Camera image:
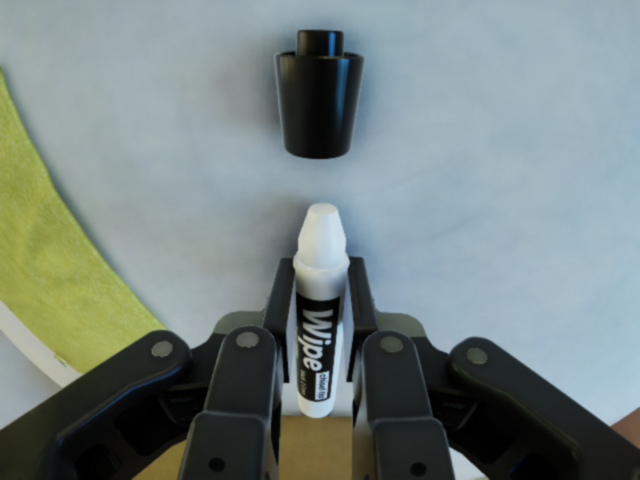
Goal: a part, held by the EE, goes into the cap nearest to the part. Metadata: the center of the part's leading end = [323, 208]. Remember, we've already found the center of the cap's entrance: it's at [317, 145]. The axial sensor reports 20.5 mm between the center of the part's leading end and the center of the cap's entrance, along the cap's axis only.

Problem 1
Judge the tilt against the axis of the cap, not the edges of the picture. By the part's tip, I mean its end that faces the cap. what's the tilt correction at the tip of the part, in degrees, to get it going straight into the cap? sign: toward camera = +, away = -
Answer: +10°
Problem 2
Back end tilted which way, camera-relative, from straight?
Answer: Toward the camera.
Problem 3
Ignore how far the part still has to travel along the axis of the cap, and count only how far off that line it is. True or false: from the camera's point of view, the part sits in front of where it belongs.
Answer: False
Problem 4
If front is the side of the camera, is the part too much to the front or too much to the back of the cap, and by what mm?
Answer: Too much to the back, 3.1 mm.
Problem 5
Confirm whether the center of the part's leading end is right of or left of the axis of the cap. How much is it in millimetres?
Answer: 2.1 mm right
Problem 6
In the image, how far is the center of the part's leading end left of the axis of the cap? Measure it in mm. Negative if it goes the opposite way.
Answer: -2.1
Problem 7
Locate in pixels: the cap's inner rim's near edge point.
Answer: [316, 158]
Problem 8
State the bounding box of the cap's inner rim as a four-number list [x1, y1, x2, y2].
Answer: [287, 135, 347, 158]
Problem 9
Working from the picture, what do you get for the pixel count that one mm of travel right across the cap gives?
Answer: 4.1
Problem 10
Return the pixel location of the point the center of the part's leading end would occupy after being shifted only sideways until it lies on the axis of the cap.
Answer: [315, 214]
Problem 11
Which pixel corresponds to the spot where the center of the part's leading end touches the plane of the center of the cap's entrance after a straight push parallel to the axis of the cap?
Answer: [325, 141]
